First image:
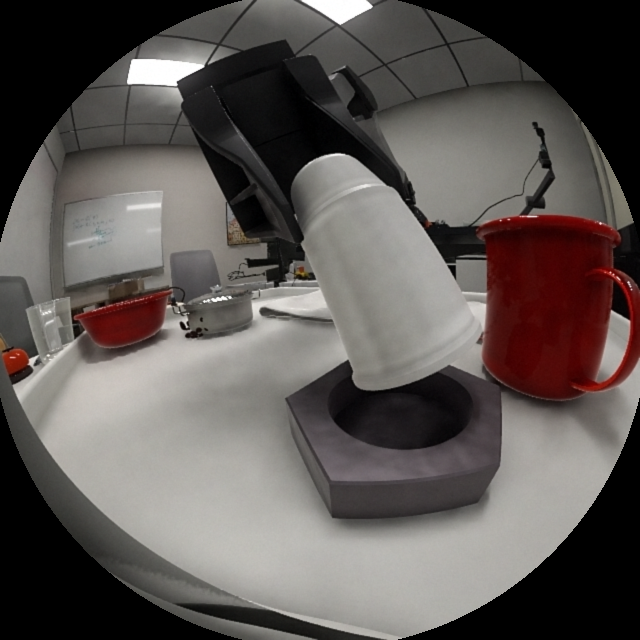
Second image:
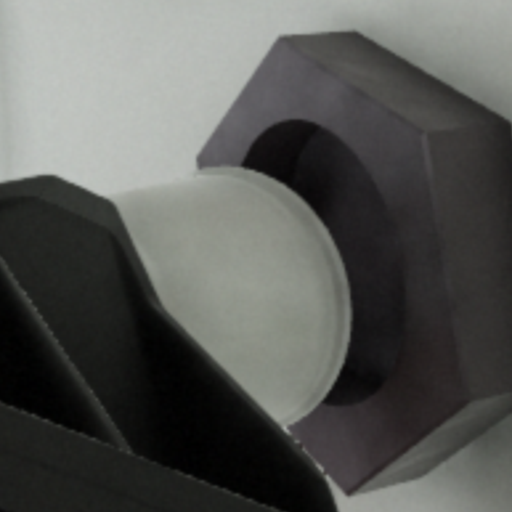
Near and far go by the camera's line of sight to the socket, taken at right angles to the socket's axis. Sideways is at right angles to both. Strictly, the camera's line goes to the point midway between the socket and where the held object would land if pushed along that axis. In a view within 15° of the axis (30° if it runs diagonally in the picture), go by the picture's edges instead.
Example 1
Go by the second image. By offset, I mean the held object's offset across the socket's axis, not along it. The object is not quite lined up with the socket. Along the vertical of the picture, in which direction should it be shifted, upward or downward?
Upward

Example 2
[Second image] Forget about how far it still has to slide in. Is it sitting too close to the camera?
No

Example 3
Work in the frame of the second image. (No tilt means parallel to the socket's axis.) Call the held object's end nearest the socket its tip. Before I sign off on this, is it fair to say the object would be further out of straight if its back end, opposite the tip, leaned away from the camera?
No

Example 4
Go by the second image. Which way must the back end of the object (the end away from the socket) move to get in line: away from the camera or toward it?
Away from the camera

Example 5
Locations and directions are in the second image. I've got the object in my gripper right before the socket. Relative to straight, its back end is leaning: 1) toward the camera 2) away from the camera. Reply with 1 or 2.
1
